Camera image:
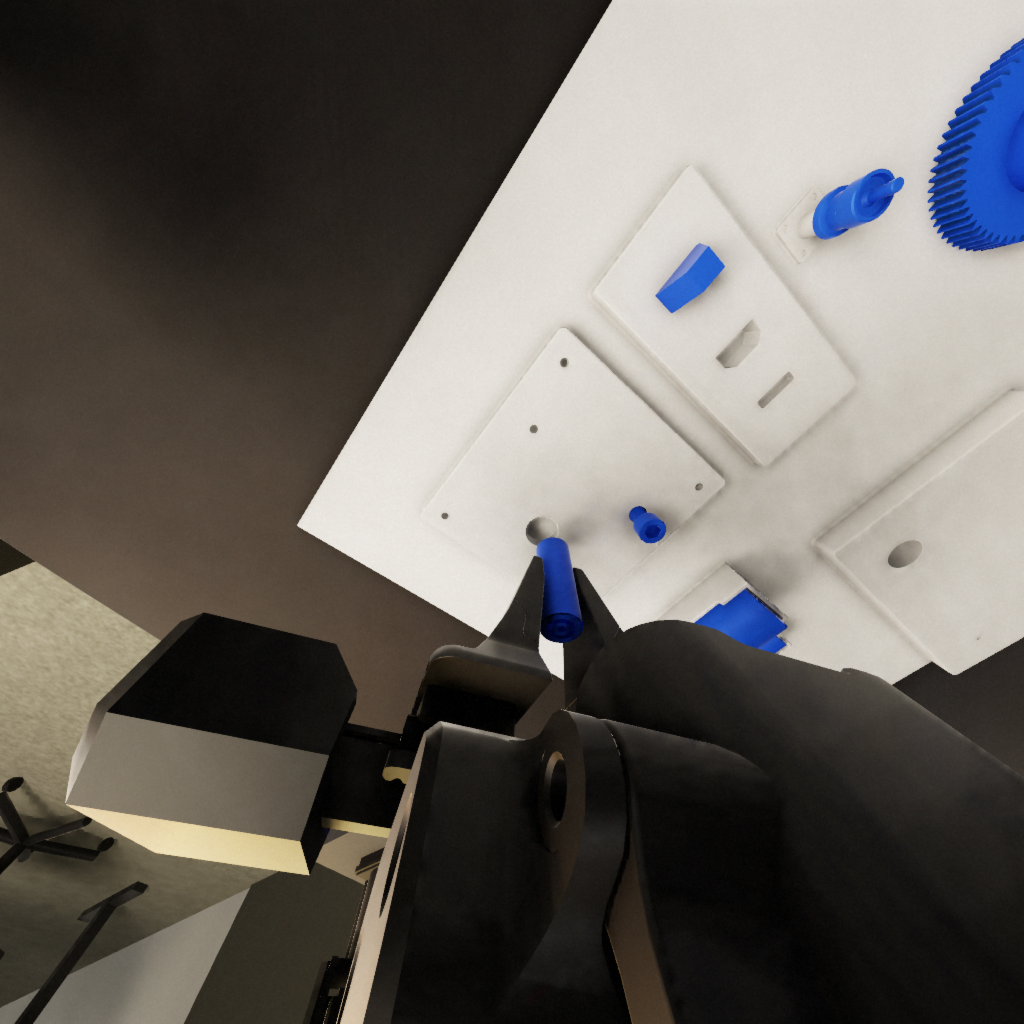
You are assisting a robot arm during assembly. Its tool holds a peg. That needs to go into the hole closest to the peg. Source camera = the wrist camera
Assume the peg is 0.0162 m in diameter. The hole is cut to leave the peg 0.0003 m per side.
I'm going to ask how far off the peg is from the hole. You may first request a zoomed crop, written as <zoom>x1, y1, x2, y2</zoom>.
<zoom>450, 470, 630, 650</zoom>
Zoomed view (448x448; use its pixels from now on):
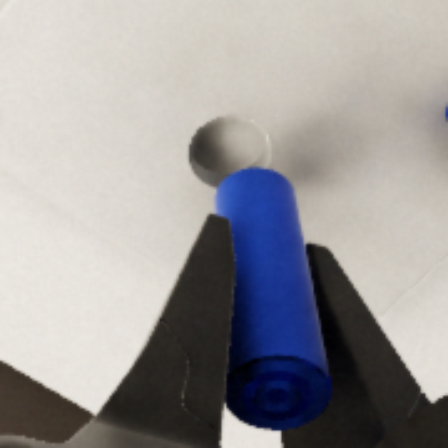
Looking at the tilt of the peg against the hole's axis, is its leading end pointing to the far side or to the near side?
near side
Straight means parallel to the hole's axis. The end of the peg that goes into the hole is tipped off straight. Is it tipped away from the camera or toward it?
toward
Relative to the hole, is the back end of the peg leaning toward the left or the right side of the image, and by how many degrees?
Toward the left side, 4.8 degrees
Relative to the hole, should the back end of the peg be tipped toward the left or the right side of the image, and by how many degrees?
Toward the right side, 4.8 degrees
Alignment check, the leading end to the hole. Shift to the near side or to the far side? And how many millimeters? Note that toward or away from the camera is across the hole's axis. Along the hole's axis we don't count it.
5.5 mm to the near side
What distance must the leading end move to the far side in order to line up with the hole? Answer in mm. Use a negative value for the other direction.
-5.5
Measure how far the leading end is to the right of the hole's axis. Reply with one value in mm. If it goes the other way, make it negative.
2.6
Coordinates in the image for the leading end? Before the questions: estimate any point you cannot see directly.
[254, 199]
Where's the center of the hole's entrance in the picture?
[230, 153]
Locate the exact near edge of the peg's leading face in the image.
[246, 167]
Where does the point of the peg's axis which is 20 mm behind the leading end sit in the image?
[262, 267]
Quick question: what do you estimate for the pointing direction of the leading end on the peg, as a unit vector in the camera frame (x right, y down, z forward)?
[0.04, -0.50, 0.86]
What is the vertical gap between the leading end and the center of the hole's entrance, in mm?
11.2
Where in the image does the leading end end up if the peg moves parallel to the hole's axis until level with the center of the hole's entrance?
[247, 172]
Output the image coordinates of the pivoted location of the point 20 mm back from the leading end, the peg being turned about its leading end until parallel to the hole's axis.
[269, 256]
